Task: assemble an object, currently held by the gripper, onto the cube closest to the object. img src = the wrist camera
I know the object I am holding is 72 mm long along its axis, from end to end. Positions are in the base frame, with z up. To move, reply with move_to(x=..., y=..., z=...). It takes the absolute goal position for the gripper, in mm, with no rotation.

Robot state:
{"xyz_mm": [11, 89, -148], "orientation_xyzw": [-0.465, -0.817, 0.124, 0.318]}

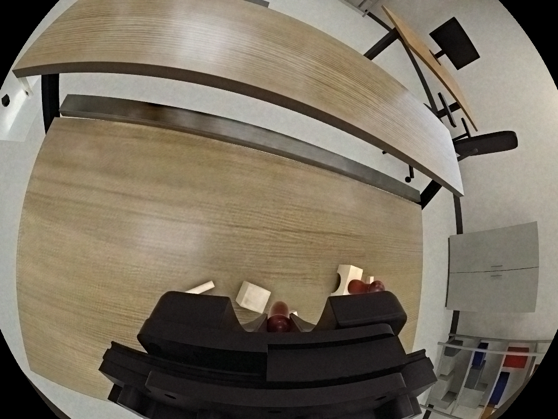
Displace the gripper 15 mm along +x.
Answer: move_to(x=26, y=89, z=-148)
